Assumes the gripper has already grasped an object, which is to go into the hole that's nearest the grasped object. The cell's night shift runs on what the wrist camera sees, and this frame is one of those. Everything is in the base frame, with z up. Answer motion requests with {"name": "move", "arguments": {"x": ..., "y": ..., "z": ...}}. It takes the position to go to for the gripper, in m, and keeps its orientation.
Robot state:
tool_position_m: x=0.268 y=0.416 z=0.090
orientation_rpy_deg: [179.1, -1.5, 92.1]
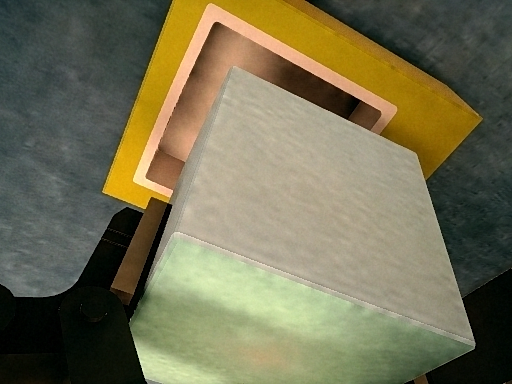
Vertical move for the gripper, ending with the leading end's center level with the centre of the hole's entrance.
{"name": "move", "arguments": {"x": 0.268, "y": 0.416, "z": 0.073}}
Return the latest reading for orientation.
[179.1, -1.5, 92.1]
